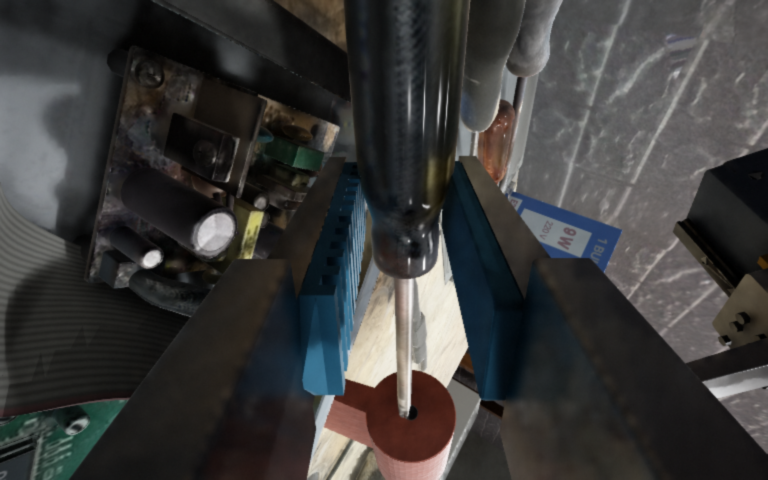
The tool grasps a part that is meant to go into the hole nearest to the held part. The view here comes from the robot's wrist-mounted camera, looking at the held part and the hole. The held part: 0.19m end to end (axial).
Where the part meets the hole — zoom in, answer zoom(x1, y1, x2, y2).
zoom(360, 370, 460, 470)
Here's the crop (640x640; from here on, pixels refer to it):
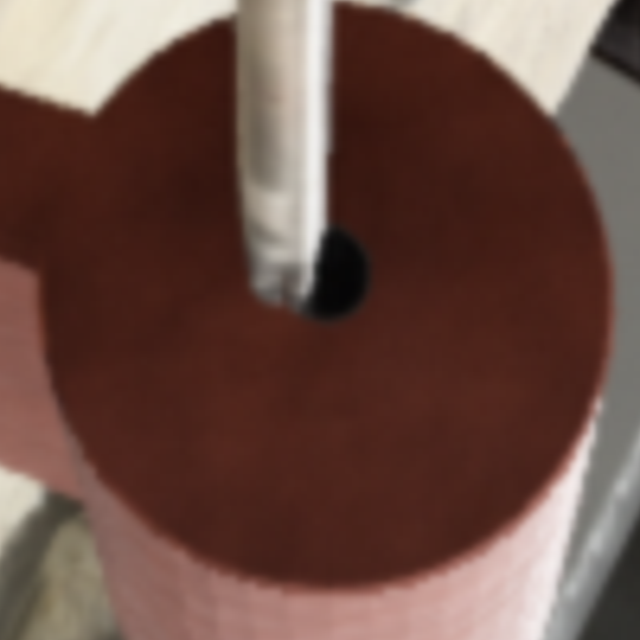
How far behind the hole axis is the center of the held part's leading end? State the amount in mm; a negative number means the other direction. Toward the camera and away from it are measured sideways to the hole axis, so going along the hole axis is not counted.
-4.9
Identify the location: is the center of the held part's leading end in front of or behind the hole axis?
In front
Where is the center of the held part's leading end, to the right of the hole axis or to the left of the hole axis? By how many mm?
2.8 mm left
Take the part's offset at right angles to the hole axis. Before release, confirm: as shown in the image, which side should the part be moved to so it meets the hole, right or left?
Right
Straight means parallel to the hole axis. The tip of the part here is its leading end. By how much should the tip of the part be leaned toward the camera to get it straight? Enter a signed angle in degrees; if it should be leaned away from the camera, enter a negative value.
-3°
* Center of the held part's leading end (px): (283, 295)
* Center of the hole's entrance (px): (323, 272)
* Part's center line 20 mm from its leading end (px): (284, 164)
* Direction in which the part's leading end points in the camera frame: [0.03, 0.71, 0.71]
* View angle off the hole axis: 19°
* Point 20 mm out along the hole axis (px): (321, 164)
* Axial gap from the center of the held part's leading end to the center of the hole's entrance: 10.1 mm
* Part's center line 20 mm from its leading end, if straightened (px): (278, 182)
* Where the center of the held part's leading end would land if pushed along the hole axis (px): (286, 346)
